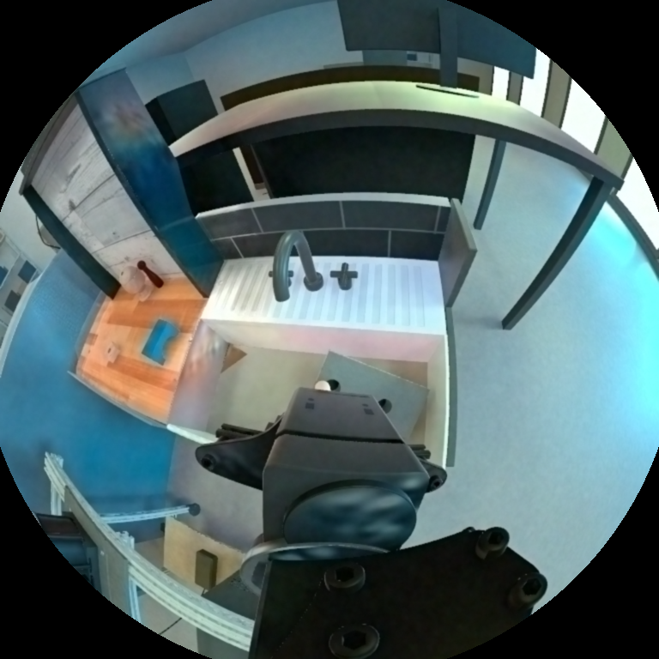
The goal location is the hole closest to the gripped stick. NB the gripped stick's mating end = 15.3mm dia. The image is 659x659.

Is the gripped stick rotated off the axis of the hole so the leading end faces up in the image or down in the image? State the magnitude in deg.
Down, 1°
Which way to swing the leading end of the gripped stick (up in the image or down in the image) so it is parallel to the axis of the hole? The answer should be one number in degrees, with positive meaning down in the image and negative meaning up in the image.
-1
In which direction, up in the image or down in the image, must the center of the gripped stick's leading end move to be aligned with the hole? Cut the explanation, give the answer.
Down
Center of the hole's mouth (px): (332, 387)
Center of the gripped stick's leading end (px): (322, 387)
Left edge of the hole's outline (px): (323, 387)
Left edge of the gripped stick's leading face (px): (314, 387)
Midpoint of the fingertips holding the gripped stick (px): (323, 417)
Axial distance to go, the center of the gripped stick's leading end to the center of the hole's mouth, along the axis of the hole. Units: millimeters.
Unclear from nearly end-on: probably 0 to 26 mm. A side view would help.
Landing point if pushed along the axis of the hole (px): (322, 384)
